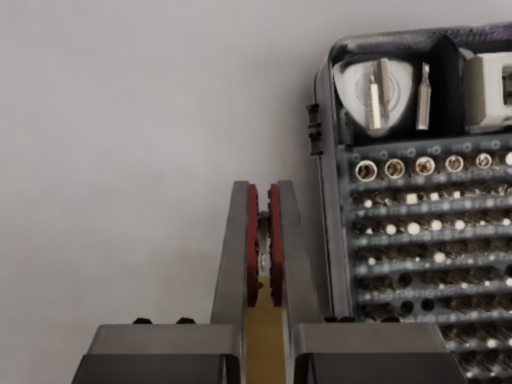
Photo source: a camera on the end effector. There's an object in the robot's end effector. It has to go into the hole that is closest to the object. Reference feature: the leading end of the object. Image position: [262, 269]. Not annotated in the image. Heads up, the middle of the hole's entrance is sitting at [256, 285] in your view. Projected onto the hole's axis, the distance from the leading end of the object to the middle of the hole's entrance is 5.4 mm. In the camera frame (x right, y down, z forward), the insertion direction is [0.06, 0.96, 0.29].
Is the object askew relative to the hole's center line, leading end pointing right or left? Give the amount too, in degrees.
Left, 3.5°
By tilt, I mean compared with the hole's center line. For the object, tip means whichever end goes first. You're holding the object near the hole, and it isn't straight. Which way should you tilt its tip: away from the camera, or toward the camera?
toward
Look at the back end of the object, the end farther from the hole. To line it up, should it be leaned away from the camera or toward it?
Away
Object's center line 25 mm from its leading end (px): [263, 215]
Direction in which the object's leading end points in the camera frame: [-0.01, 0.86, 0.51]
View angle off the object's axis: 48.0°
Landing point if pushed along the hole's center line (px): [262, 282]
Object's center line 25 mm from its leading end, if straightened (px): [258, 208]
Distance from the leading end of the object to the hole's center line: 3.2 mm
